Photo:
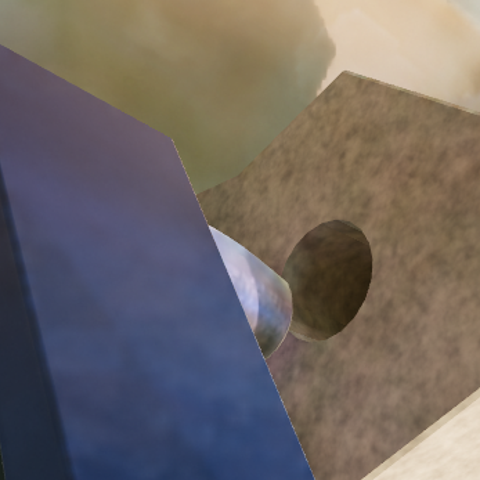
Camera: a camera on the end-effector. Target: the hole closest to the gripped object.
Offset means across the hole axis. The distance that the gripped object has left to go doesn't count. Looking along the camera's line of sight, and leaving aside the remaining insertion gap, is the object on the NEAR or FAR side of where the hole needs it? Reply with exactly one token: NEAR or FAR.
FAR
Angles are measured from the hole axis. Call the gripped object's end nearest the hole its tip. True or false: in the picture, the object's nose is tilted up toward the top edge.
False
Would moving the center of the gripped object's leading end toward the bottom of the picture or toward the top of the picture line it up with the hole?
Up
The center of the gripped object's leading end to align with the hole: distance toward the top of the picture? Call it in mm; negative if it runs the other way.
7.8
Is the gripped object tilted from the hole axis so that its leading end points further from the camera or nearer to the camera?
Nearer
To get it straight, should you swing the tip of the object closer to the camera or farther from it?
farther
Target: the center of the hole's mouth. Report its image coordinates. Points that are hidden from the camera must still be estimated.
(323, 279)
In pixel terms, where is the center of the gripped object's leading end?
(264, 325)
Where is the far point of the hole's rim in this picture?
(284, 265)
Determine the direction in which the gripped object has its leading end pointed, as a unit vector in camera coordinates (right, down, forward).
[0.70, 0.43, 0.57]
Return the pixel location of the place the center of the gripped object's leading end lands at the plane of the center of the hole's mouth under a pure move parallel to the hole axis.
(275, 329)
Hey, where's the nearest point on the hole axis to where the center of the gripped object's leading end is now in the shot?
(312, 274)
